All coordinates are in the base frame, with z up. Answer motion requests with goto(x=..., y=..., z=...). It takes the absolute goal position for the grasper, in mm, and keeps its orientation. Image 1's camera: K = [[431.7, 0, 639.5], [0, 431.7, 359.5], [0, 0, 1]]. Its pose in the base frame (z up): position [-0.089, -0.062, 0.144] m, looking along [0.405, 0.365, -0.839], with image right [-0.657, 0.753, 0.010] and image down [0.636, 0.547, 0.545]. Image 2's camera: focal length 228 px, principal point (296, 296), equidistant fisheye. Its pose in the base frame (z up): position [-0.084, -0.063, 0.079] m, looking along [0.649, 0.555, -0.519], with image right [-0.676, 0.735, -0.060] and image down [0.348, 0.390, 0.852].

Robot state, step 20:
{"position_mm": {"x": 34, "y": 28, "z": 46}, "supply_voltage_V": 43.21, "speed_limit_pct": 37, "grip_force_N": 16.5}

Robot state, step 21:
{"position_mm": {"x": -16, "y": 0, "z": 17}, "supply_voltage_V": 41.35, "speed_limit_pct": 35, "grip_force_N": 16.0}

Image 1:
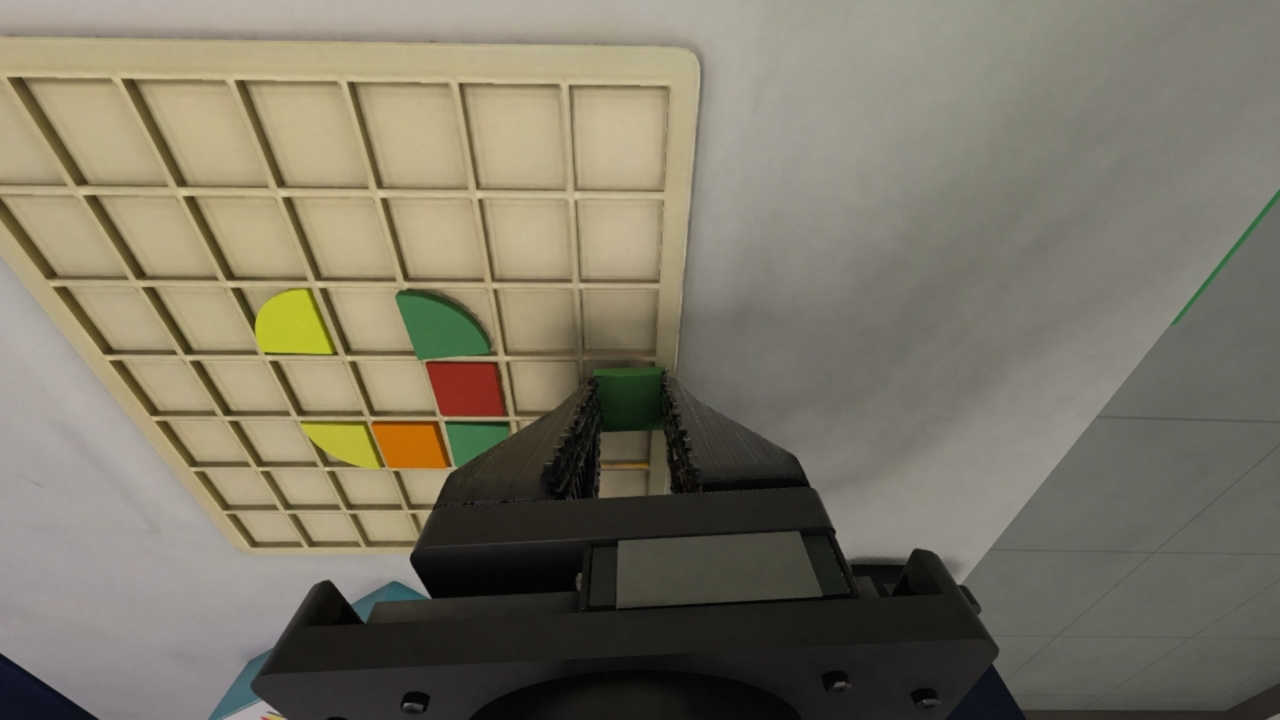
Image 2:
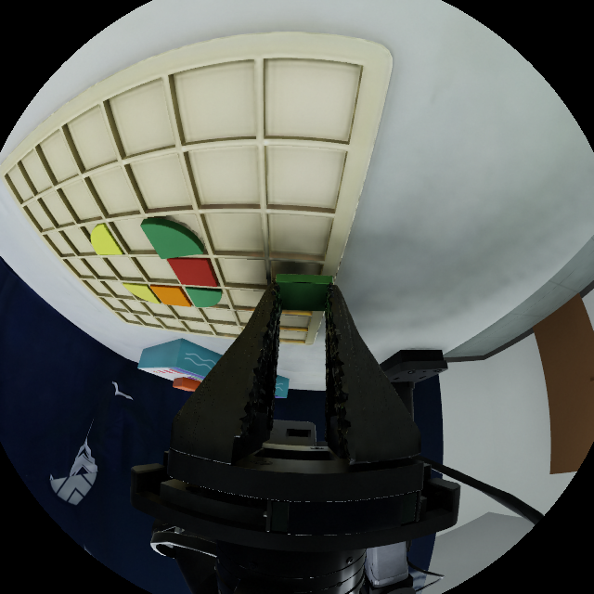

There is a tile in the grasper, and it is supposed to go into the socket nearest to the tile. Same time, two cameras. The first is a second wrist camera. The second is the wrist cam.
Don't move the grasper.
goto(x=-16, y=0, z=17)
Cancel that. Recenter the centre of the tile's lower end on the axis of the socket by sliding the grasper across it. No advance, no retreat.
goto(x=-9, y=0, z=17)
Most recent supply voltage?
41.35 V
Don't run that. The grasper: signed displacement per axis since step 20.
{"x": -50, "y": -28, "z": -29}
